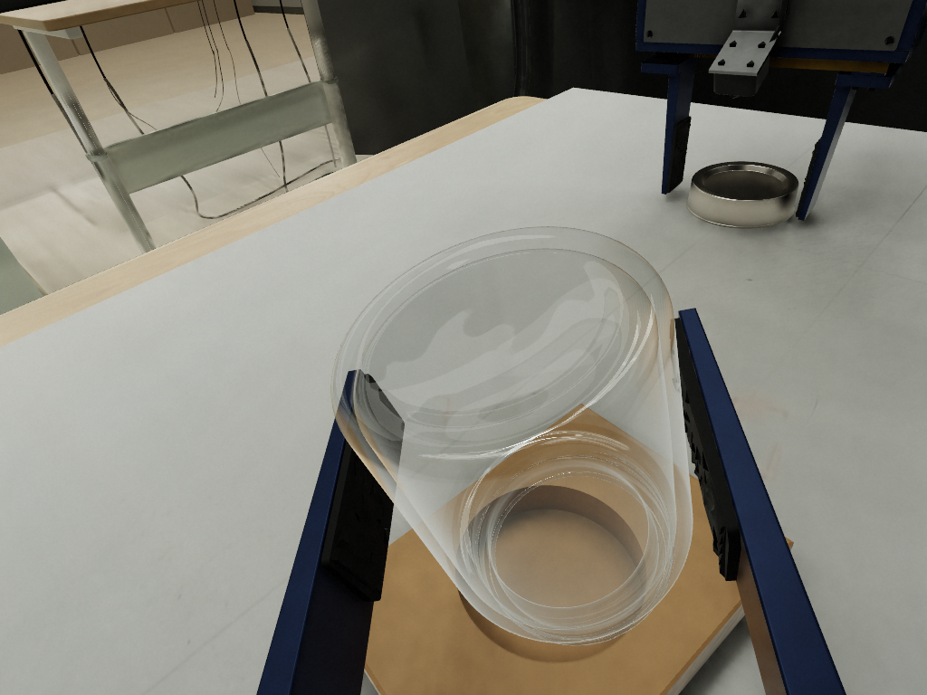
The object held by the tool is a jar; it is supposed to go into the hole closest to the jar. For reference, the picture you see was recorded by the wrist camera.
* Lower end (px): (574, 548)
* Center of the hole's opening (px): (548, 562)
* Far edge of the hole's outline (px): (548, 485)
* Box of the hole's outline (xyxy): [455, 485, 646, 662]
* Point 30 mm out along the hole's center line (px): (546, 511)
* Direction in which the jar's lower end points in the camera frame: [0.31, 0.70, 0.64]
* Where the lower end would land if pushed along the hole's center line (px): (573, 568)
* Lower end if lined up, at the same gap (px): (547, 542)
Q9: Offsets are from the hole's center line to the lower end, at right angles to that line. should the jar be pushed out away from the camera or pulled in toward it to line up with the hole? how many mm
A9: pushed out away from the camera, 1.6 mm
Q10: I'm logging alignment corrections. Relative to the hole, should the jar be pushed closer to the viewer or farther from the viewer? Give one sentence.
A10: It should be pushed farther from the viewer.
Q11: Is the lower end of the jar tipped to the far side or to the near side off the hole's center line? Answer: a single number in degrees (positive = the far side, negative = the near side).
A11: 4.6
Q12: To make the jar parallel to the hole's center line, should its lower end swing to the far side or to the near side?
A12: Near side
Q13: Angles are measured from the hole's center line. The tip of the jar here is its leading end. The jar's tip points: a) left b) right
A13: b
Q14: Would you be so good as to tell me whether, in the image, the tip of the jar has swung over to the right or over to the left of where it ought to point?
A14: It has swung 10.8° over to the right.
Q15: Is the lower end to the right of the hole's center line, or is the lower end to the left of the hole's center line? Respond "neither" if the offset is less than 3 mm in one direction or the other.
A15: Right
